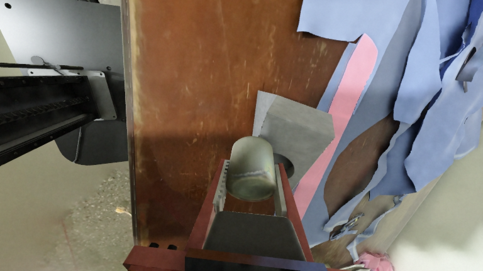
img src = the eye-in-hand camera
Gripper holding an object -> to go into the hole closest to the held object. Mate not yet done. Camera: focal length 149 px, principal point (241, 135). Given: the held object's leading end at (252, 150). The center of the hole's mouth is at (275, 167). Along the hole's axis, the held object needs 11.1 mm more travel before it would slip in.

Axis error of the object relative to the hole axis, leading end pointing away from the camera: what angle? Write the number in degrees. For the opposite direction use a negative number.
0
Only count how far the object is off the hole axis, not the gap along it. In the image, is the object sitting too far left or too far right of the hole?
Left
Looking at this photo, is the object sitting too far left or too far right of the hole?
It's sitting too far left.
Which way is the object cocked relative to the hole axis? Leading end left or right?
Left
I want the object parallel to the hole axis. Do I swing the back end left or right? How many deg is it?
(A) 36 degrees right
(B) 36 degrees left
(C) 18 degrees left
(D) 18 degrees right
C
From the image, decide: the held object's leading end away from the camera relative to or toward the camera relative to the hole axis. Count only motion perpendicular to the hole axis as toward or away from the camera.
Toward
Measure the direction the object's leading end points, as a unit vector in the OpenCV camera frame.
[0.09, -0.63, 0.77]
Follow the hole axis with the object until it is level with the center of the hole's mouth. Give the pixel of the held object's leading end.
(255, 143)
